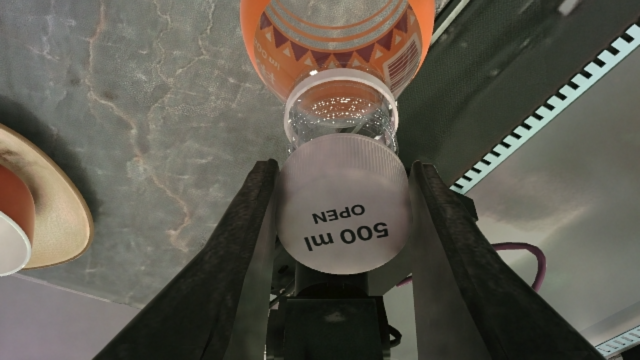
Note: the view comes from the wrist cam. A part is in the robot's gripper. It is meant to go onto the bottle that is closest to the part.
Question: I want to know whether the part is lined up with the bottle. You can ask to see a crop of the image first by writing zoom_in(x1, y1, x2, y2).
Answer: zoom_in(250, 110, 450, 310)
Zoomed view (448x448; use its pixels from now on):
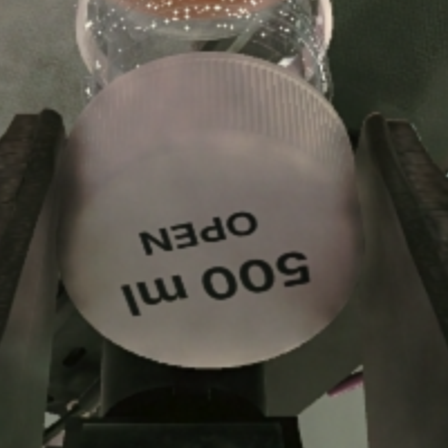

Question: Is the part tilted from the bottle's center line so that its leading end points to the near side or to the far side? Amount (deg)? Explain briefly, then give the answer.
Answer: Leading end at (207, 176)
10 mm back along its center line: (209, 237)
If it were straight, that would be at (210, 251)
The difference has a component of 12.1 px to the near side
At about 6.56 px/mm, that's 12.1 / 6.56 = 1.8 mm
Its tail end leans asin(1.8 / 10) = 10° that way, so its leading end points to the far side
Answer: Far side, 10 degrees

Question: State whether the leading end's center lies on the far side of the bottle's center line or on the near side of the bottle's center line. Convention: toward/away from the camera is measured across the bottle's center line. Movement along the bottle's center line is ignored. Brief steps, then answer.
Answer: Leading end at (207, 176), bottle at (204, 110)
Gap along the axis ≈ 8.2 mm
Pushed straight on, it lands at (205, 121)
Its miss has a component of 10.8 px to the far side
Scale that way ≈ 6.63 px/mm
Offset = 10.8 / 6.63 = 1.6 mm
Answer: Far side

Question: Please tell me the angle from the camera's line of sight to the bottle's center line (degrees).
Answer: 44 degrees
